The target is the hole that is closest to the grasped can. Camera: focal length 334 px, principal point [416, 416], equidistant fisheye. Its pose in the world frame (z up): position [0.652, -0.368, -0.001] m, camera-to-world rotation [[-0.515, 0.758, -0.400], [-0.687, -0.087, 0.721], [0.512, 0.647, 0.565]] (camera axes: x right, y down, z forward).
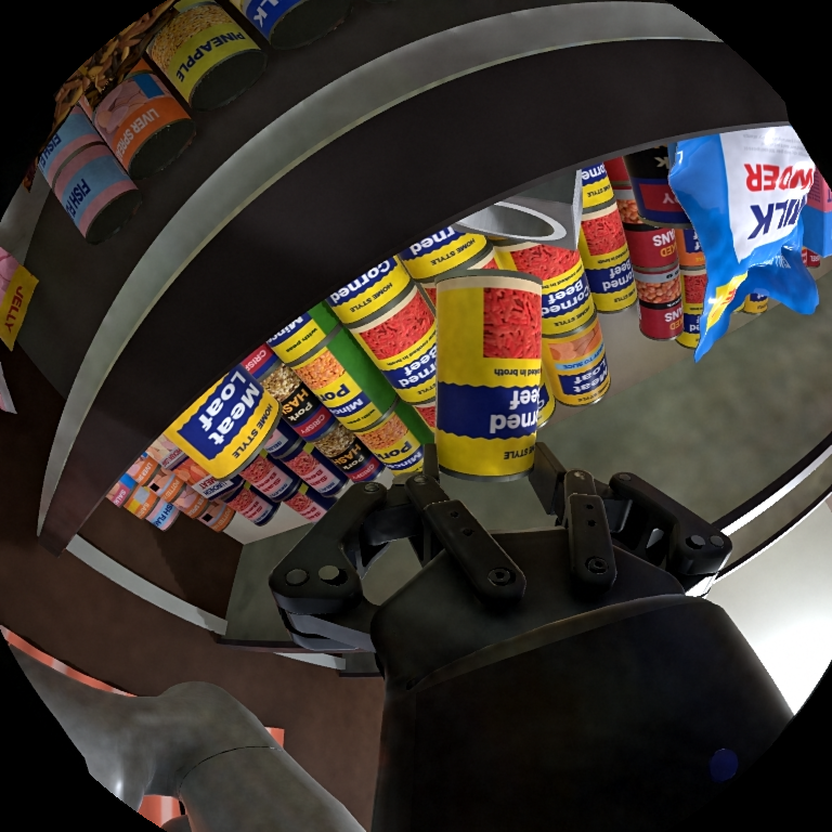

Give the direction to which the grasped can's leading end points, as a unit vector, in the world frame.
[-0.66, -0.07, -0.75]
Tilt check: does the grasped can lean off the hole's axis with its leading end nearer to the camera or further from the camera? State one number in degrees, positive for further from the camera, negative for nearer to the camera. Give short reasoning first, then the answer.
If it were straight, the grasped can would be seen about 86° from end-on
It's seen about 79° from end-on
Its back end leans 86 - 79 = 7° nearer to the camera, so its leading end points further from the camera
Final answer: 7
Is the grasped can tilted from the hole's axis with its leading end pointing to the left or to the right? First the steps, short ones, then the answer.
Leading end at [488, 281]
50 mm back along its center line: [487, 381]
If it were straight, that would be at [469, 377]
The difference has a component of 18.1 px to the right
At about 1.98 px/mm, that's 18.1 / 1.98 = 9.1 mm
Its back end leans asin(9.1 / 50) = 10° that way, so its leading end points to the left
Final answer: left
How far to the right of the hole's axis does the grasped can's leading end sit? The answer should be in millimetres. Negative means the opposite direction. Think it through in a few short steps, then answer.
Leading end at [488, 281], hole at [500, 221]
Gap along the axis ≈ 31.6 mm
Pushed straight in, it lands at [499, 221]
Its miss has a component of 1.0 px to the left
Scale that way ≈ 2.05 px/mm
Offset = 1.0 / 2.05 = 0.5 mm
Final answer: -0.5
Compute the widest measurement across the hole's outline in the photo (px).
110 px
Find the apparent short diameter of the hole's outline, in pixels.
27 px
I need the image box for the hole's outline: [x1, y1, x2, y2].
[446, 203, 554, 237]
